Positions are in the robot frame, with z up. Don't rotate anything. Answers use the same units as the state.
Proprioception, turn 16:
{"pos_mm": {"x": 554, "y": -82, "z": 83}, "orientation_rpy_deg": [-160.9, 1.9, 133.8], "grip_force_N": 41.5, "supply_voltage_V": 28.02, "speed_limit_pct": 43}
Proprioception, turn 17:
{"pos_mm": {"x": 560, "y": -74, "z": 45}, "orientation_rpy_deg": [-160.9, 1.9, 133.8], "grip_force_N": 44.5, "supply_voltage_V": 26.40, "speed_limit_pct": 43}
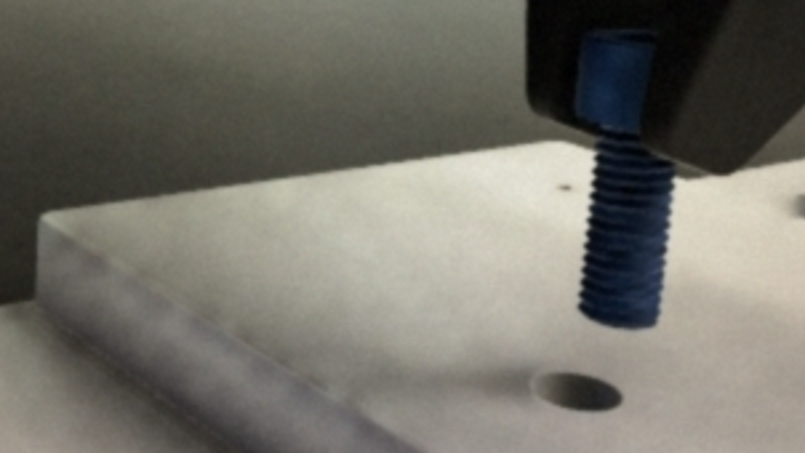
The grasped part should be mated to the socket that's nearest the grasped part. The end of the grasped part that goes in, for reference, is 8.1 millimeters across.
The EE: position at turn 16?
{"x": 554, "y": -82, "z": 83}

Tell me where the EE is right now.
{"x": 560, "y": -74, "z": 45}

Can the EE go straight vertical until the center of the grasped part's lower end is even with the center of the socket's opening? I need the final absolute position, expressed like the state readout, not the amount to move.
{"x": 560, "y": -74, "z": 37}
